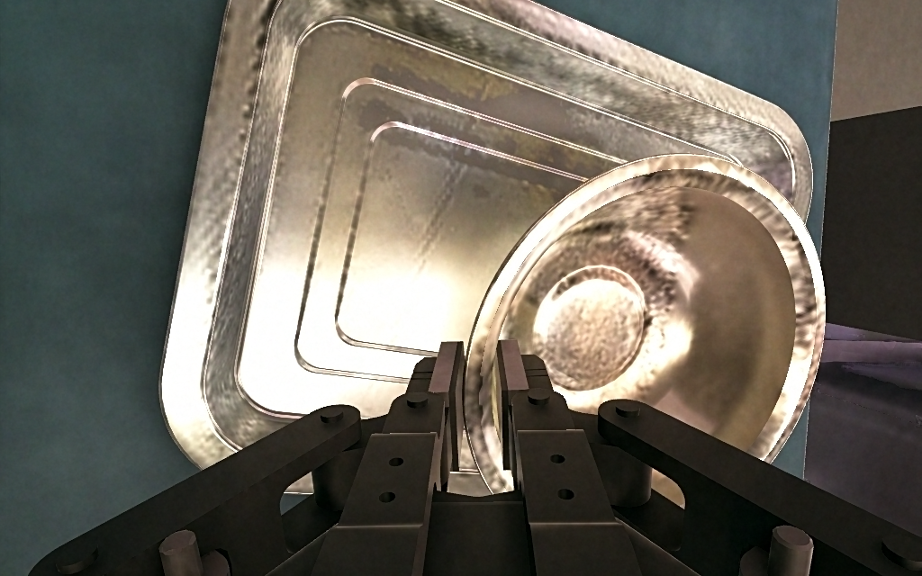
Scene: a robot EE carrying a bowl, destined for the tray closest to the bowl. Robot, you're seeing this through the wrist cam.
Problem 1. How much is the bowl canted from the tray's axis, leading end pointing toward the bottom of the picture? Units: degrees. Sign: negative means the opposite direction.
-6

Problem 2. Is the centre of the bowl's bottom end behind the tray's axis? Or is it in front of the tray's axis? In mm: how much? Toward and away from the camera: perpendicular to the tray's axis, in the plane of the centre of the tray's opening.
21.1 mm behind

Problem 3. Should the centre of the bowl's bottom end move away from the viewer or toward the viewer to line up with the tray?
Toward

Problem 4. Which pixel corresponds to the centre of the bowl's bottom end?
(591, 328)

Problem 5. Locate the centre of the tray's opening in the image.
(552, 273)

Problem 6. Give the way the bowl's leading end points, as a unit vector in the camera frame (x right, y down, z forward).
[-0.29, -0.22, 0.93]

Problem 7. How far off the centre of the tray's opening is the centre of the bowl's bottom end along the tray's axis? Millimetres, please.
3.5 mm

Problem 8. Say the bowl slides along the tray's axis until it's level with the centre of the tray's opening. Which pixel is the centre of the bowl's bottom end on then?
(585, 327)

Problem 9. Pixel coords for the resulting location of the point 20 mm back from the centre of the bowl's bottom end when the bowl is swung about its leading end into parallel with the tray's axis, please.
(623, 340)
